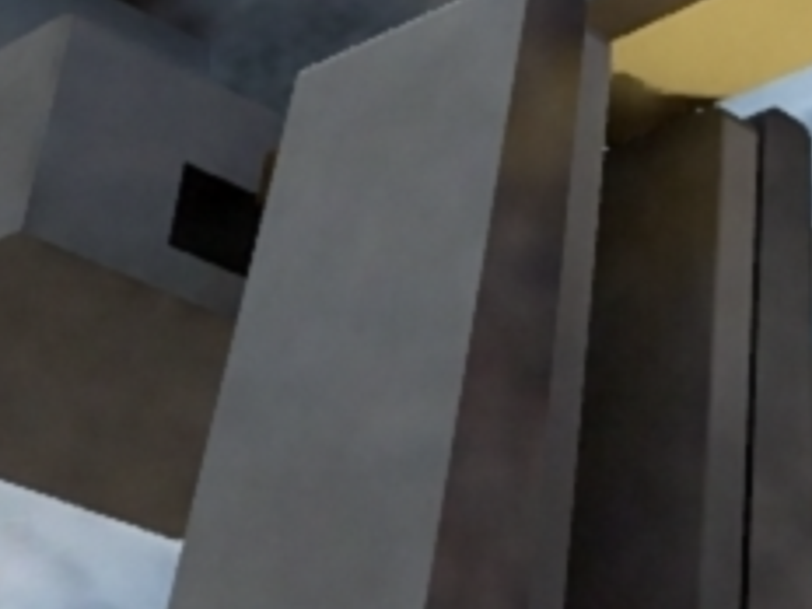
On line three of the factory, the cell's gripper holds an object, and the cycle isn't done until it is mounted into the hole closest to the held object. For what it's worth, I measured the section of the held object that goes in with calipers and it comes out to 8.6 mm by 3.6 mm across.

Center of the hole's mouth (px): (242, 231)
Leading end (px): (304, 202)
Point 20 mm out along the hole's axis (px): (459, 132)
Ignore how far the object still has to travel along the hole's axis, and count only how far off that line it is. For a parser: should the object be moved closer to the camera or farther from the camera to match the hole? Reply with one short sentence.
It should be moved closer to the camera.
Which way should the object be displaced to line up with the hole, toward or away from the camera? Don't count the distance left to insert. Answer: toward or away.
toward
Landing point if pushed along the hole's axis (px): (276, 215)
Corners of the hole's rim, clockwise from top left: (184, 160), (312, 219), (299, 302), (167, 245)
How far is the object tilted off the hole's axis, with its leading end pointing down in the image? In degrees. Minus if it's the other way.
-0.8
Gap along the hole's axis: 2.7 mm
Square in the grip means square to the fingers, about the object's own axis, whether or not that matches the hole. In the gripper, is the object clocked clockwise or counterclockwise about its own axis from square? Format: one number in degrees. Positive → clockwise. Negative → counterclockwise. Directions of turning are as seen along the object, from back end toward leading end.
-0.4
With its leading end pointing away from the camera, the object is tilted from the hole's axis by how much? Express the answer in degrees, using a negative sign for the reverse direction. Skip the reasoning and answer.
0.5
